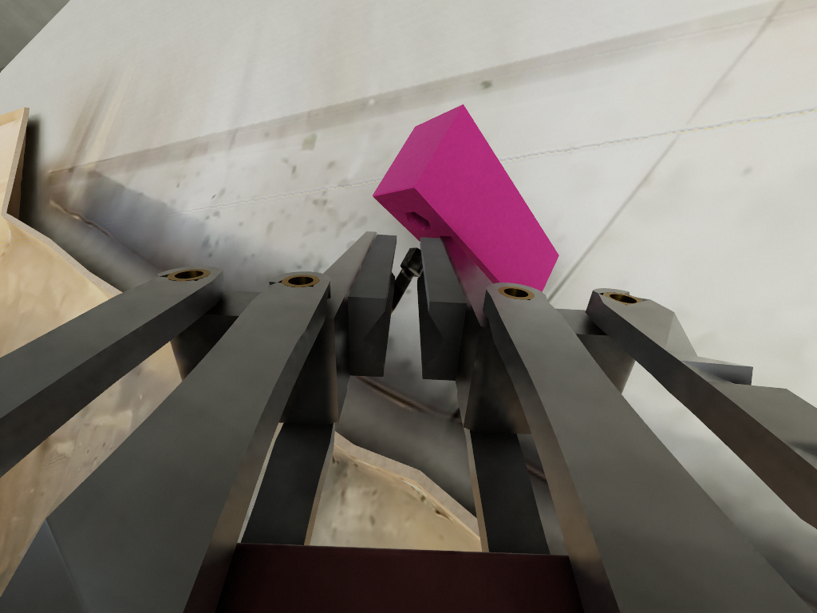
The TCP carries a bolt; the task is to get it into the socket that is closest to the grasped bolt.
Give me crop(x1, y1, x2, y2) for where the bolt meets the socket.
crop(330, 170, 490, 330)
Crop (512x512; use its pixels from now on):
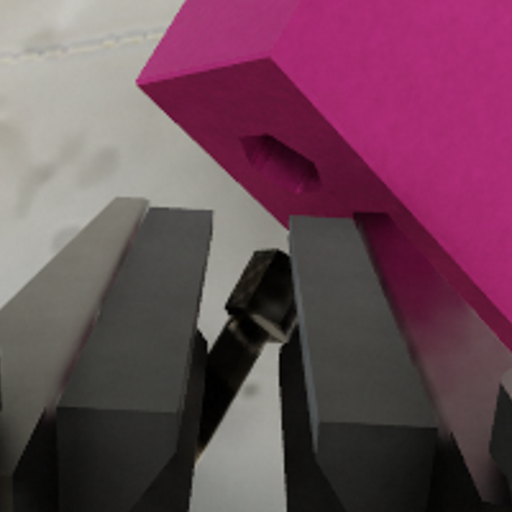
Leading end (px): (287, 267)
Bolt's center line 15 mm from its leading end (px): (230, 369)
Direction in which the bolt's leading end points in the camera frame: [0.46, -0.86, 0.23]
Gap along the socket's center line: 12.2 mm
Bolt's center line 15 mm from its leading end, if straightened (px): (229, 370)
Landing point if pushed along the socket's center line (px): (332, 187)
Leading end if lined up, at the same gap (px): (236, 244)
